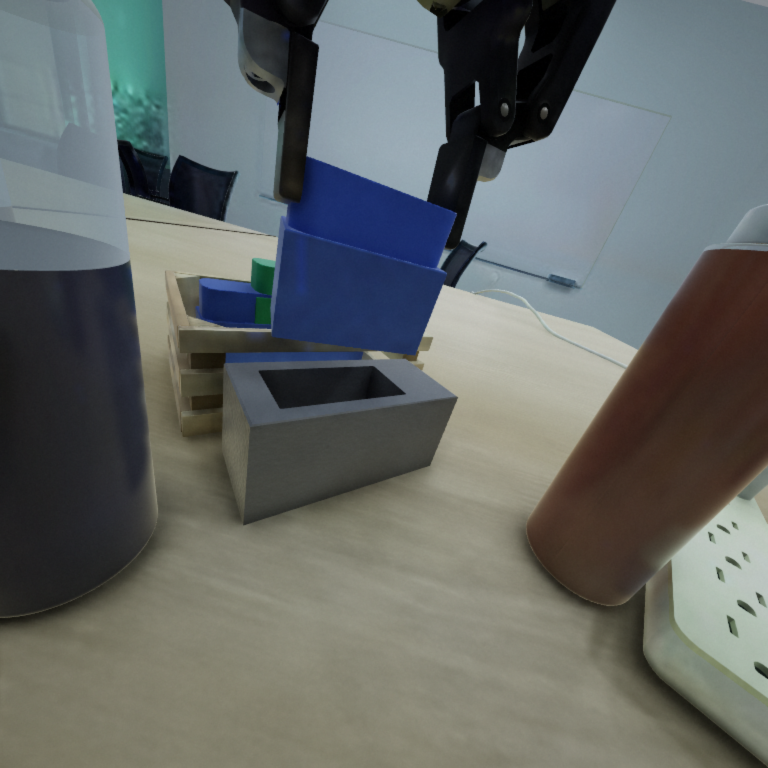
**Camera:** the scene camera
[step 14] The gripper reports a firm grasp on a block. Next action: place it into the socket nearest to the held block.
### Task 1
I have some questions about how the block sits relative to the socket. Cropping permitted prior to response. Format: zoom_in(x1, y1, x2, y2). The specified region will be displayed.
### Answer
zoom_in(160, 130, 550, 520)
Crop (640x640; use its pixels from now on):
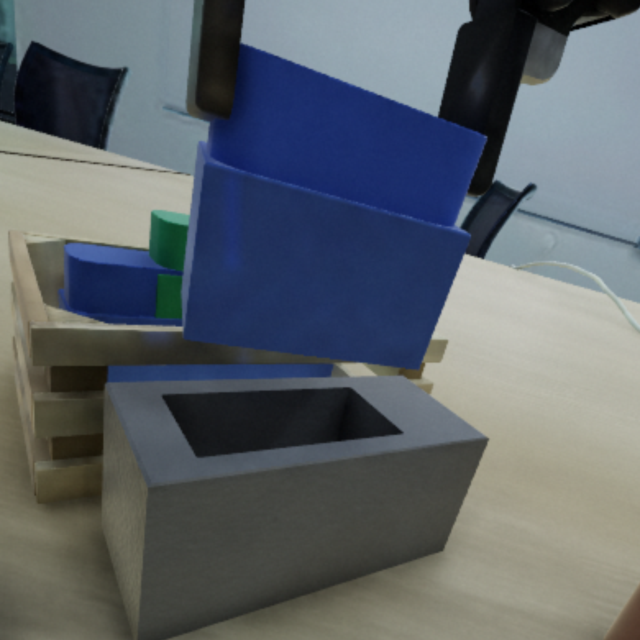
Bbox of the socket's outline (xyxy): [160, 387, 404, 458]
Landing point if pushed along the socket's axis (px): x=286, y=406
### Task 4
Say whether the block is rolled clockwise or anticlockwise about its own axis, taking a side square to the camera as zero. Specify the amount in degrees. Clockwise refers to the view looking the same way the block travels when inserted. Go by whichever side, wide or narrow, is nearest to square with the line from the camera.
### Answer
17 degrees anticlockwise
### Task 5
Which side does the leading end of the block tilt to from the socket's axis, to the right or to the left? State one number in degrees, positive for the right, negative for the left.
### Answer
-2
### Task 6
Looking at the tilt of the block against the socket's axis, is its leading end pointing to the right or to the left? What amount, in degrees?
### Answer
2 degrees left
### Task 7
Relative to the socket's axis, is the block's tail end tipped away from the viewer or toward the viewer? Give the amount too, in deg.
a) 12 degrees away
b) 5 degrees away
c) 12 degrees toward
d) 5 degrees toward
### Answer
d
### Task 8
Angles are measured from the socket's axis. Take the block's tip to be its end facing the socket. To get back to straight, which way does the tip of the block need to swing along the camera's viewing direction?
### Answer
Toward the camera
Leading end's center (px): x=301, y=330
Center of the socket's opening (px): x=289, y=415
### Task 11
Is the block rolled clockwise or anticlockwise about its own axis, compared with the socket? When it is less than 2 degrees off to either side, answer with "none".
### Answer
Clockwise
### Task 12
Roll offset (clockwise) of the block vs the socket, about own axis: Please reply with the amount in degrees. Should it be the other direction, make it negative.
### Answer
15
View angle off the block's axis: 68 degrees
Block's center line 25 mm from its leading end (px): x=323, y=240
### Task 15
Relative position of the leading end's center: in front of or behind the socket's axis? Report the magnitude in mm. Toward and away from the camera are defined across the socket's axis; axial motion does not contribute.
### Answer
5.0 mm behind
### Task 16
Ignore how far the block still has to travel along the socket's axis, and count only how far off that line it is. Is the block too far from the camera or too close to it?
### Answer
Too far from the camera, by 5.0 mm.
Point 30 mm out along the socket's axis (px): x=309, y=316
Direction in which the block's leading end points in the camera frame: [-0.29, 0.82, 0.49]
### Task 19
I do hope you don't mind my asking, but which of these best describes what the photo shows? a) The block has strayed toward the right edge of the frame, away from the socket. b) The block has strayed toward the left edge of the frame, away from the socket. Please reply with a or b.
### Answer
b
